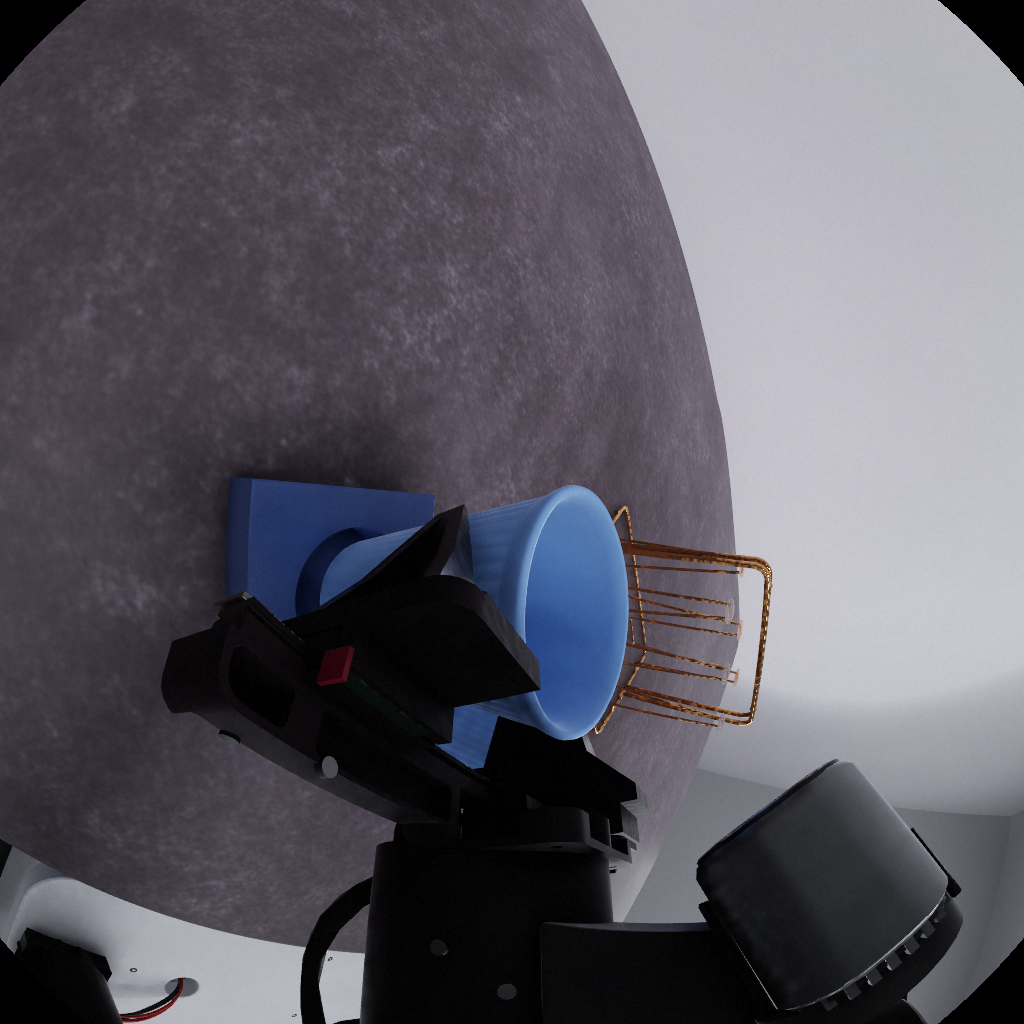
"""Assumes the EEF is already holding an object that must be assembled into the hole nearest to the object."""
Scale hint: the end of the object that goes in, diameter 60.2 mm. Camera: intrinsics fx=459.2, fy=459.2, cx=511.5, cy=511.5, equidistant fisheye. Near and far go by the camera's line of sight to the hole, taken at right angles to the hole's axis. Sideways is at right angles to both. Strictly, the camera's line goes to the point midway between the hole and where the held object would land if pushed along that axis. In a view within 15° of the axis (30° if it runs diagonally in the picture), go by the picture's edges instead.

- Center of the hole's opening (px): [357, 596]
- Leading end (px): [368, 601]
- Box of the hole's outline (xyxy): [295, 527, 410, 662]
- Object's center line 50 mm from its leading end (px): [453, 607]
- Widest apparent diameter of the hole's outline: 137 px
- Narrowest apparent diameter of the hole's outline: 112 px
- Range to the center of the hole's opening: 21.2 cm
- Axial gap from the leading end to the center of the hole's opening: 6.1 mm
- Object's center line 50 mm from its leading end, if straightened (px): [445, 630]
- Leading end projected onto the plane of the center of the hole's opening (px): [361, 598]
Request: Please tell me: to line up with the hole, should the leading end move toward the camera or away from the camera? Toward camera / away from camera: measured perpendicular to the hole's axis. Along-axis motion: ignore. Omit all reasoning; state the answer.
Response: Toward
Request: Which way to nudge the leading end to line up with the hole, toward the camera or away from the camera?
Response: Toward
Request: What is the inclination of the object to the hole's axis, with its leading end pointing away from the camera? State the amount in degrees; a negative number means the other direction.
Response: -1.1
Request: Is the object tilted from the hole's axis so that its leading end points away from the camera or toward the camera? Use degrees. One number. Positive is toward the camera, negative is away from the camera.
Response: 1.1
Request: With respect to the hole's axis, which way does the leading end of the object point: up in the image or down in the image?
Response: Down
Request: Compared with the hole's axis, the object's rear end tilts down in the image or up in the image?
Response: Up
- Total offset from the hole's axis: 2.8 mm
